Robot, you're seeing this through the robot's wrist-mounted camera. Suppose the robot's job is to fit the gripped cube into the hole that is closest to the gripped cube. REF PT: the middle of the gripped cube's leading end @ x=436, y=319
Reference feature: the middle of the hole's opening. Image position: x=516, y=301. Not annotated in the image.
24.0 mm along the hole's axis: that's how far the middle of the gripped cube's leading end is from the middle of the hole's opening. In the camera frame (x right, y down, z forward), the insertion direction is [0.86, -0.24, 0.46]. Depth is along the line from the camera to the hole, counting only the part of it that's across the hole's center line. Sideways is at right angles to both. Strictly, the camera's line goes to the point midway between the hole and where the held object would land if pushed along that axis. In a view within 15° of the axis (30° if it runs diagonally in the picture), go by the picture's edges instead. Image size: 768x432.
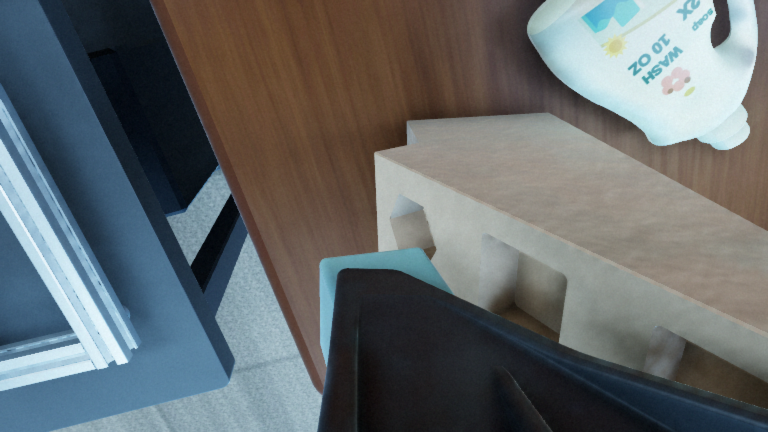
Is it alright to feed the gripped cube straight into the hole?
No. Tilt the gripped cube's rear end 12.2° toward the bottom of the picture and 7.2° nearer to the camera, pivoting on its leading end. Roll it 5.0° anticlockwise, as seen from its rear end. Move the gripped cube 3.3 mm toward the bottom of the picture and 3.3 mm further from the camera. Then slide it straight in.

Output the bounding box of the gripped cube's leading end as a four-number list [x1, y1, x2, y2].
[413, 244, 467, 400]

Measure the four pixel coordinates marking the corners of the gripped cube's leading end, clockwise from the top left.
x=422, y=244, x=467, y=307, x=451, y=400, x=413, y=328

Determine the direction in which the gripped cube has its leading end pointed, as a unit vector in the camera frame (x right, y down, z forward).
[0.95, -0.09, 0.29]

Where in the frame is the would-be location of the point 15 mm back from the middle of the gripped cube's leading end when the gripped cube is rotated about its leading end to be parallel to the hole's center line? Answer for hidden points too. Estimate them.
x=375, y=344

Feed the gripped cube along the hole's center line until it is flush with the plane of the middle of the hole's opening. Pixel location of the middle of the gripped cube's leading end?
x=518, y=285

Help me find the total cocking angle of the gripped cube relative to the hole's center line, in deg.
14.1
